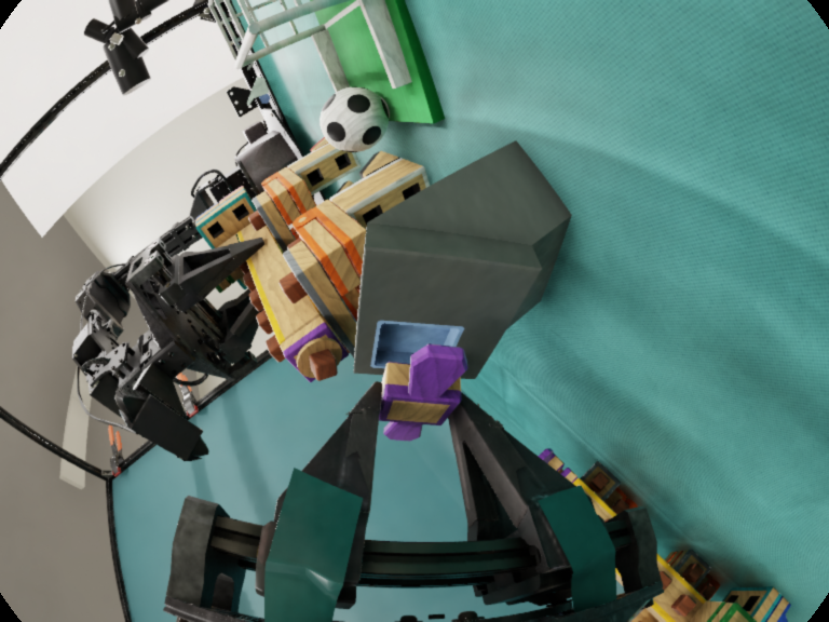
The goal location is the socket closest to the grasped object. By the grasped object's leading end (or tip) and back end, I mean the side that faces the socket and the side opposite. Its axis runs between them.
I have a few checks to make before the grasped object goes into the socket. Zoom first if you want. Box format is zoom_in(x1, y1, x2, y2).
zoom_in(360, 290, 520, 450)
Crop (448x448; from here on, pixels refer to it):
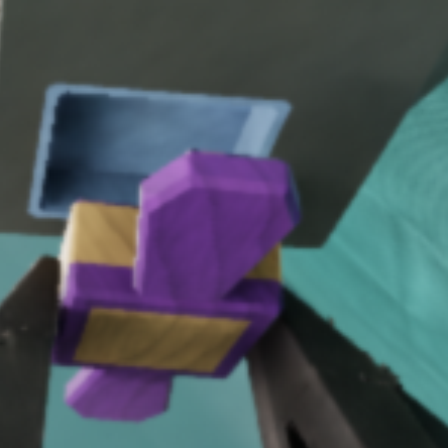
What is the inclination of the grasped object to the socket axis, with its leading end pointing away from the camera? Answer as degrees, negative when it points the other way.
-3
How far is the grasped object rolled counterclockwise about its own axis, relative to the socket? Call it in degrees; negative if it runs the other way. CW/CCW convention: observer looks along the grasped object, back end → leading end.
-1
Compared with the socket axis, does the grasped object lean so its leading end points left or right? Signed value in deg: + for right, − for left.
4
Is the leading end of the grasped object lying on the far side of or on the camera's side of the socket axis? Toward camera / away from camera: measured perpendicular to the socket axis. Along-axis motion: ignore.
far side
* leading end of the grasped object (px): [158, 252]
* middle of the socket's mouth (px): [151, 163]
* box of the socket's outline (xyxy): [38, 91, 279, 222]
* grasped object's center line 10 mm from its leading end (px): [157, 308]
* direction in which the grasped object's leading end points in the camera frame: [0.02, -0.79, 0.61]
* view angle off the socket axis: 56°
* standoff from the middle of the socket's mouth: 13.1 mm
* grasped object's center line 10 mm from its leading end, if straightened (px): [161, 307]
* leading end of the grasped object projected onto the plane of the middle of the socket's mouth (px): [154, 184]
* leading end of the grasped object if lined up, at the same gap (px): [155, 232]
